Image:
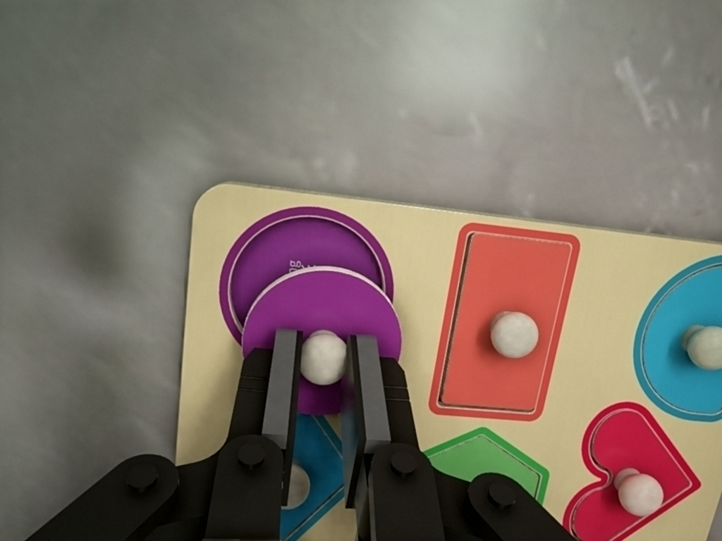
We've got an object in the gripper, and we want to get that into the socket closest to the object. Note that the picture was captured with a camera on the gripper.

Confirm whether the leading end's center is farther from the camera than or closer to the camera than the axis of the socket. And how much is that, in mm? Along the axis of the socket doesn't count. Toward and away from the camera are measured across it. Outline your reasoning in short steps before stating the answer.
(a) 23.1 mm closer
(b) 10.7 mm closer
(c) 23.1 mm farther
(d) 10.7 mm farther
Leading end at (322, 340), socket at (307, 293)
Gap along the axis ≈ 10.1 mm
Pushed straight in, it lands at (320, 327)
Its miss has a component of 35.9 px farther from the camera
Scale that way ≈ 3.35 px/mm
Offset = 35.9 / 3.35 = 10.7 mm
Final answer: d
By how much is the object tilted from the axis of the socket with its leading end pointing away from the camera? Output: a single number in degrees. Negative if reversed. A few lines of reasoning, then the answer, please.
If it were straight, the object would be seen about 21° from end-on
It's seen about 25° from end-on
Its rear end leans 25 - 21 = 4° farther from the camera, so its leading end points closer to the camera
Final answer: -4
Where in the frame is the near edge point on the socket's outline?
(299, 216)
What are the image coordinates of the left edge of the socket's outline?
(229, 301)
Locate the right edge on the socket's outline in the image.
(384, 284)
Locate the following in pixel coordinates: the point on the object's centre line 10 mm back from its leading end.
(323, 357)
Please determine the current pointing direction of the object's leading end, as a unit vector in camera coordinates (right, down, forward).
[-0.10, -0.31, 0.94]
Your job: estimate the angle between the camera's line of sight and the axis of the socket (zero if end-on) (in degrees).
17
